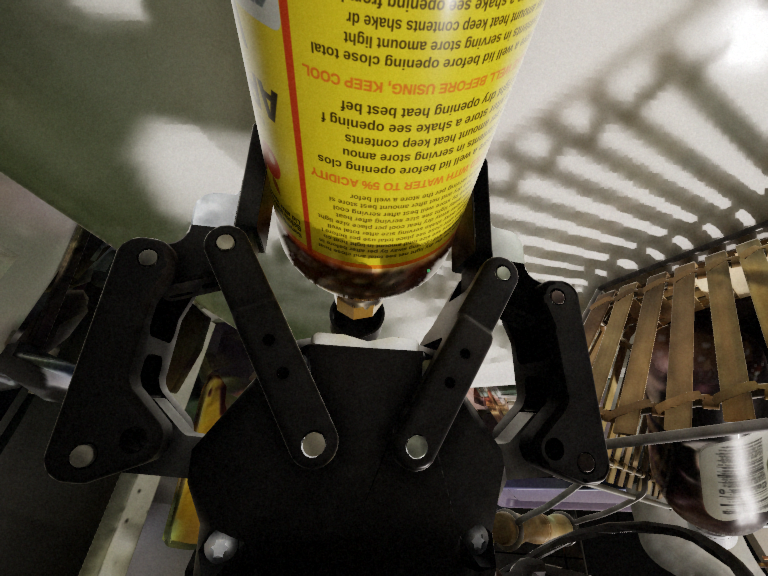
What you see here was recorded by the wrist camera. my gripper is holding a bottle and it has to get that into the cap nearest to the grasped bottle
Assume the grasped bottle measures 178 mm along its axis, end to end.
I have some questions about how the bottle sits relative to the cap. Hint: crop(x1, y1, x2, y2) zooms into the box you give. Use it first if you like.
crop(250, 180, 460, 390)
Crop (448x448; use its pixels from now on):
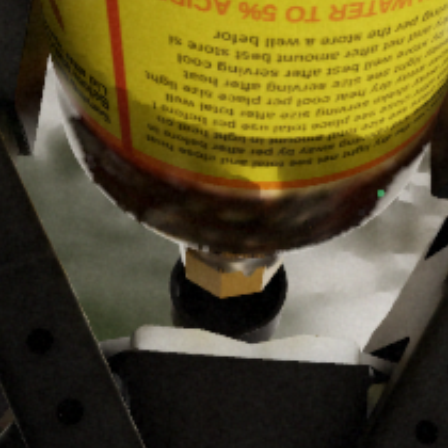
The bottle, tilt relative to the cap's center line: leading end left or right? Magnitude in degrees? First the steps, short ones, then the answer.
Leading end at (230, 253)
50 mm back along its center line: (240, 121)
If it were straight, that would be at (243, 120)
The difference has a component of 3.1 px left
At about 5.12 px/mm, that's 3.1 / 5.12 = 0.6 mm
Its tail end leans asin(0.6 / 50) = 1° that way, so its leading end points right
Final answer: Right, 1°
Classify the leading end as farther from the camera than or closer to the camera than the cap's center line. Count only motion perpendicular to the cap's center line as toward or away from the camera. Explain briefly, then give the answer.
Leading end at (230, 253), cap at (228, 282)
Gap along the axis ≈ 11.9 mm
Pushed straight in, it lands at (228, 277)
Its miss has a component of 5.3 px farther from the camera
Scale that way ≈ 3.36 px/mm
Offset = 5.3 / 3.36 = 1.6 mm
Final answer: Farther
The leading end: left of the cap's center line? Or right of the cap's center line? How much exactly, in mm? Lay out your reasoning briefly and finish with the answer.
Leading end at (230, 253), cap at (228, 282)
Gap along the axis ≈ 11.9 mm
Pushed straight in, it lands at (228, 277)
Its miss has a component of 0.9 px left
Scale that way ≈ 3.86 px/mm
Offset = 0.9 / 3.86 = 0.2 mm
Final answer: Left, 0.2 mm
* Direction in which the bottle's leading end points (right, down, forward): [-0.10, 0.54, 0.84]
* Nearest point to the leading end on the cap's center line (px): (231, 258)
